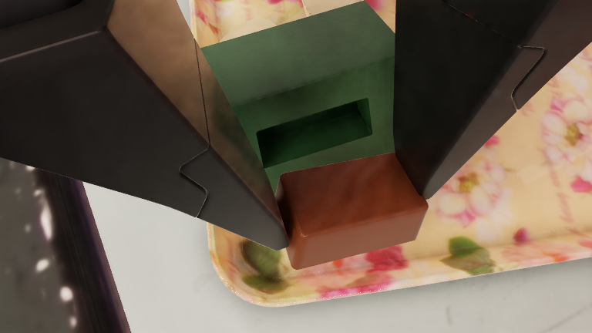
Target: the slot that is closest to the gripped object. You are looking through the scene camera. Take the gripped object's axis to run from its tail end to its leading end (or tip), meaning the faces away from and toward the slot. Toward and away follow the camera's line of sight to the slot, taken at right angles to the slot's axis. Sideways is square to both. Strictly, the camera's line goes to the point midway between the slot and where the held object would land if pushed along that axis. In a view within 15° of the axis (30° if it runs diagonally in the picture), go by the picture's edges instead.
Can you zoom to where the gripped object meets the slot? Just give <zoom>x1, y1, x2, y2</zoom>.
<zoom>190, 20, 460, 290</zoom>
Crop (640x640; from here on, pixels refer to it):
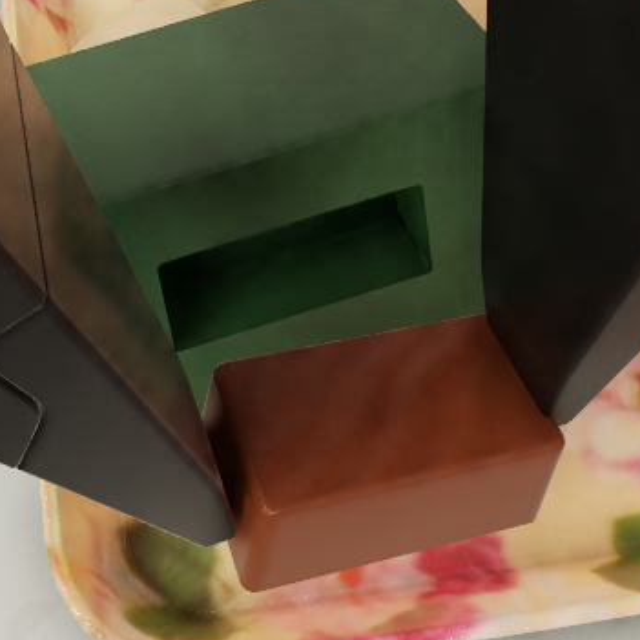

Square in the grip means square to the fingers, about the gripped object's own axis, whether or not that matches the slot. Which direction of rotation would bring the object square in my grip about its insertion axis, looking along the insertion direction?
Counterclockwise

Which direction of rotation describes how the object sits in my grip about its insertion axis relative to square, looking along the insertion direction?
Clockwise

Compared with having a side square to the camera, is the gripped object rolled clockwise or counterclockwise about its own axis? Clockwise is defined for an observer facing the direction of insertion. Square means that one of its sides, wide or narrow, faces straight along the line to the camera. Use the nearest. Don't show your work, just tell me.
clockwise

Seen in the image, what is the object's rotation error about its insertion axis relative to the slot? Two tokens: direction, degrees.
clockwise 12
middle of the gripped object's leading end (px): (342, 366)
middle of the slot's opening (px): (298, 270)
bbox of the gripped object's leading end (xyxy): [193, 305, 479, 429]
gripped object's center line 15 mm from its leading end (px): (390, 475)
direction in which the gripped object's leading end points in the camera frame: [-0.28, -0.76, 0.59]
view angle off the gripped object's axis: 57 degrees
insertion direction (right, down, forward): [-0.26, -0.70, 0.66]
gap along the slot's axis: 17.6 mm
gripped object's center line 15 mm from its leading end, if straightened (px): (388, 469)
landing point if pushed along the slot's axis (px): (297, 268)
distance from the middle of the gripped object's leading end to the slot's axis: 0.3 mm
